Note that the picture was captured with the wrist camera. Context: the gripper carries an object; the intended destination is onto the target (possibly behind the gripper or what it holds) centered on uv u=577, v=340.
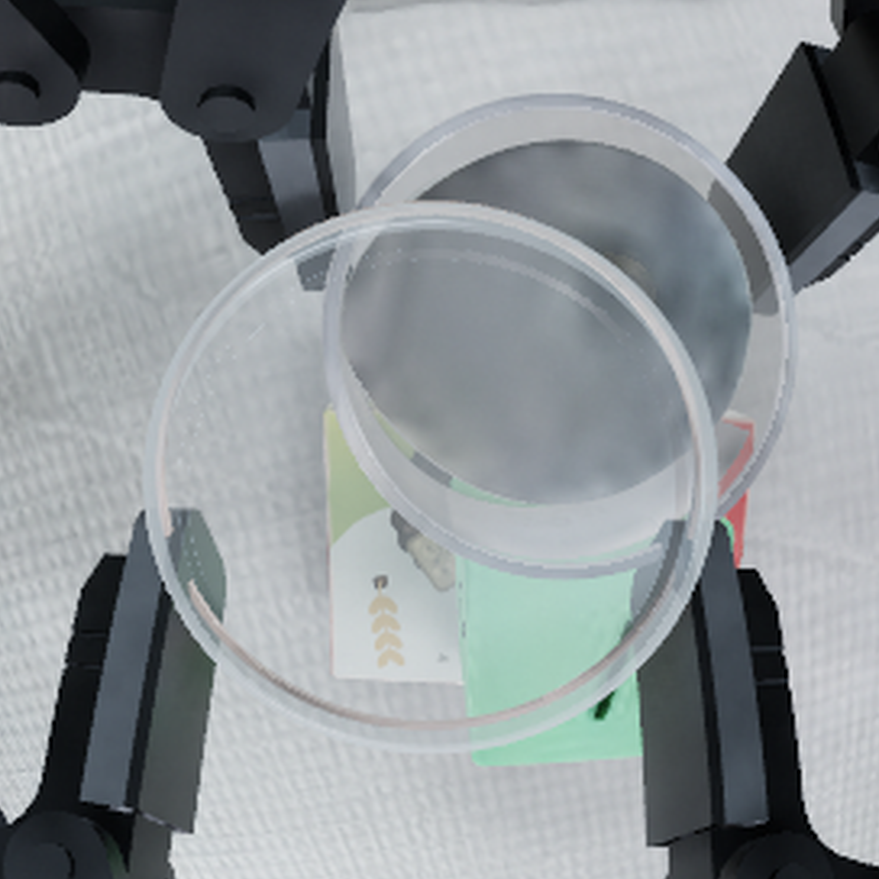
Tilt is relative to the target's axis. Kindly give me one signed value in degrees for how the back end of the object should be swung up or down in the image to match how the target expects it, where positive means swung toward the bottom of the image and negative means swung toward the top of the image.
-4°
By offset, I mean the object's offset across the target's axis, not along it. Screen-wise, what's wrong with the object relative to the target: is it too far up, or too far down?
It's too far down on the screen.
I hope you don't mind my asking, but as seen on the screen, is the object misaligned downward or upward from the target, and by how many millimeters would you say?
Downward, 17.5 mm
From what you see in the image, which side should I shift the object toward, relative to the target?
The right
